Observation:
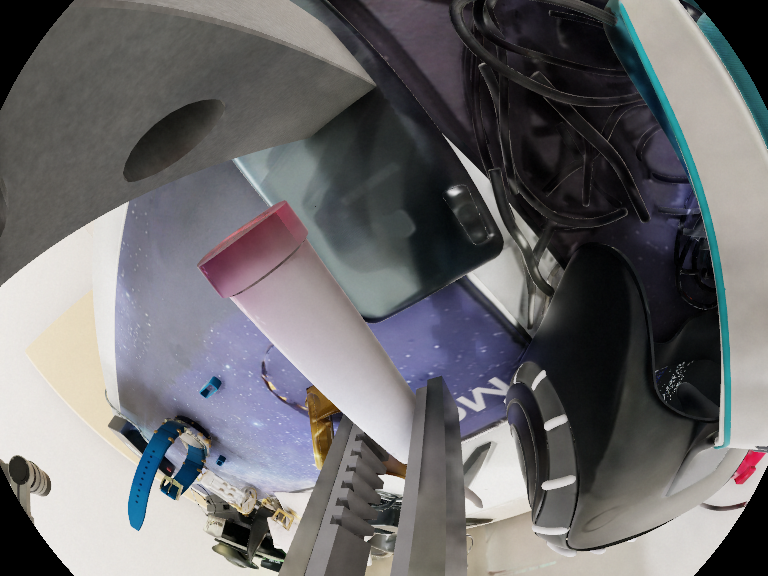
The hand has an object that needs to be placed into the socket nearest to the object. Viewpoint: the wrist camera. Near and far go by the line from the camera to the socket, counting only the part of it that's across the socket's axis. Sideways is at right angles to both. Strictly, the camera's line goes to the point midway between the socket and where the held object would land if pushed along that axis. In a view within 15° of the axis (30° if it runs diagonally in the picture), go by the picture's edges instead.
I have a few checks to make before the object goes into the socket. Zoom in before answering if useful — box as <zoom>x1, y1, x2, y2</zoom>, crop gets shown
<zoom>70, 60, 500, 490</zoom>
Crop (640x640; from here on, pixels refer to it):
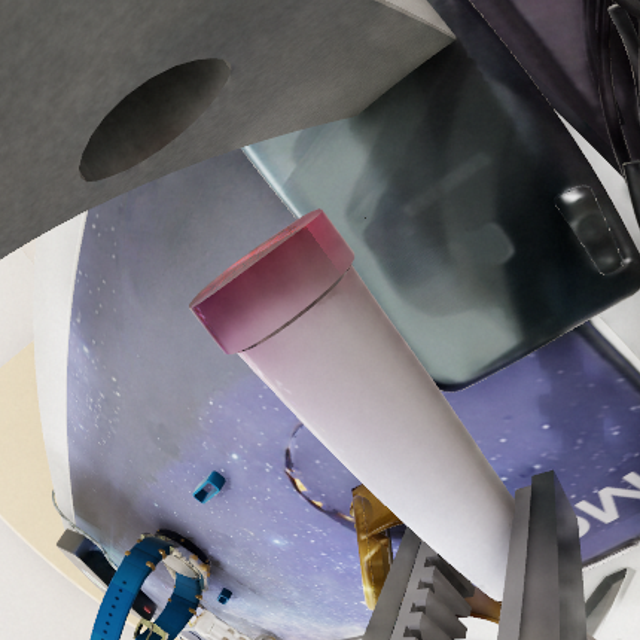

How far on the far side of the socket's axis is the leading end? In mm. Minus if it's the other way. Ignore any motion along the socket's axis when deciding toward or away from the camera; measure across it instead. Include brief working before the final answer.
Leading end at (252, 251), socket at (155, 118)
Gap along the axis ≈ 17.3 mm
Pushed straight in, it lands at (159, 129)
Its miss has a component of 10.6 px to the far side
Scale that way ≈ 3.92 px/mm
Offset = 10.6 / 3.92 = 2.7 mm
Answer: 2.7

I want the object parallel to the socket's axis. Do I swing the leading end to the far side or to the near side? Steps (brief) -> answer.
If it were straight, the object would be seen about 85° from end-on
It's seen about 92° from end-on
Its rear end leans 92 - 85 = 7° to the far side, so its leading end points to the near side
Answer: Far side

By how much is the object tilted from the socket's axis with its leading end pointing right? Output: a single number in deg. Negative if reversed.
4
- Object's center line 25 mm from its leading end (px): (383, 424)
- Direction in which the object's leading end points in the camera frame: [-0.46, -0.76, -0.46]
